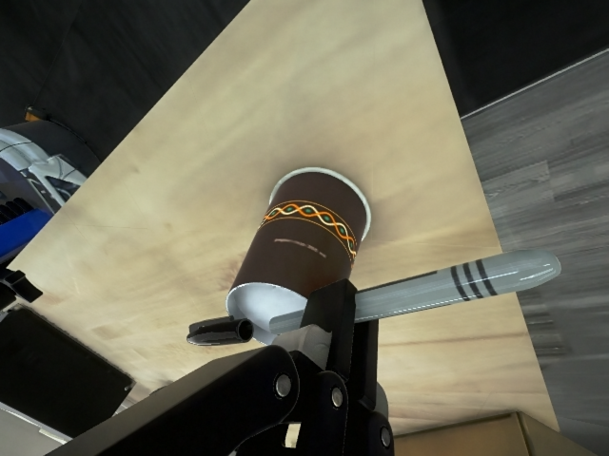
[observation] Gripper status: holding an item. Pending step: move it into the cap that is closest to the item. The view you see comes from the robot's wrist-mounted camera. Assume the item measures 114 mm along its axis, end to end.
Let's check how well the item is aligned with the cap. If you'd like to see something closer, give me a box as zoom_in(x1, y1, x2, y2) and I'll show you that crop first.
zoom_in(220, 260, 340, 380)
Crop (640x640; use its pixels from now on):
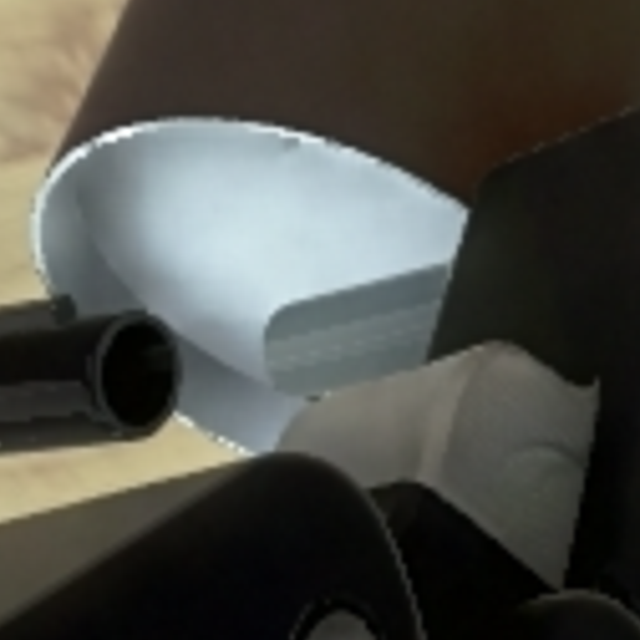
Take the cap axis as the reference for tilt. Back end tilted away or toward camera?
toward
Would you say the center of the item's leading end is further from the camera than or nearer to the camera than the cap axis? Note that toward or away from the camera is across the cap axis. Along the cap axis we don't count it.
Further
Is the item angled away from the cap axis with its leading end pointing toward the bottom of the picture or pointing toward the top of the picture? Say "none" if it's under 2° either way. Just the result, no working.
Down
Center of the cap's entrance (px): x=139, y=373
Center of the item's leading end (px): x=298, y=349
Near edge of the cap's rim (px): x=101, y=378
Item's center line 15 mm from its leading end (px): x=402, y=325
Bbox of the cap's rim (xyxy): [101, 321, 174, 427]
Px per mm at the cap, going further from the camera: 7.1
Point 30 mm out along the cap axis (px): x=366, y=341
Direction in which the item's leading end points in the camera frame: [-0.71, 0.38, 0.59]
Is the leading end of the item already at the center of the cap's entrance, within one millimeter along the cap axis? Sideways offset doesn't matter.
No
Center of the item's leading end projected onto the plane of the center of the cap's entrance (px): x=155, y=370
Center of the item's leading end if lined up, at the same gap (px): x=283, y=352
